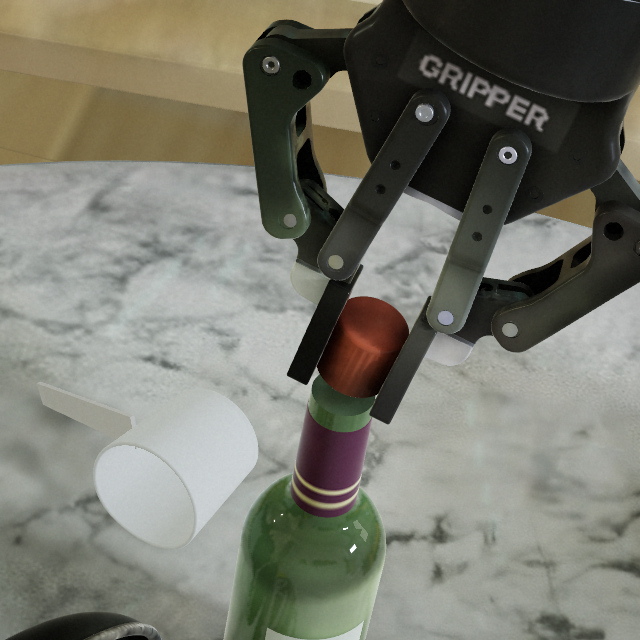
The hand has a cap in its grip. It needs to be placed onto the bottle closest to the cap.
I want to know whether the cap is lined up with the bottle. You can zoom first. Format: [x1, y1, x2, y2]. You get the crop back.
[230, 290, 410, 470]
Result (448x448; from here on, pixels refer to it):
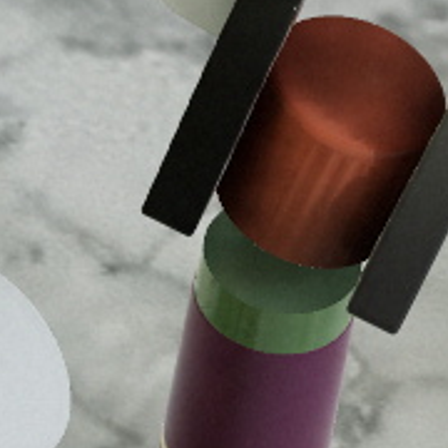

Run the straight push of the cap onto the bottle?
No. Tilt the cap's top 10.2° left, pivoting on its leading end. Move the cap 1 mm left and 2 mm towards the camera. Then slide it straight on.
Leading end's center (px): (303, 196)
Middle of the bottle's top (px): (282, 253)
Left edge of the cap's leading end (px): (213, 166)
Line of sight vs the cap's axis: 45.5°
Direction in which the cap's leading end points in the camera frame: [-0.30, 0.66, 0.69]

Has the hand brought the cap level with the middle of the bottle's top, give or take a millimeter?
No
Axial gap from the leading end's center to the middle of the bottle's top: 9 mm
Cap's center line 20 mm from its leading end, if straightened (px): (325, 84)
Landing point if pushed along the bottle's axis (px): (293, 246)
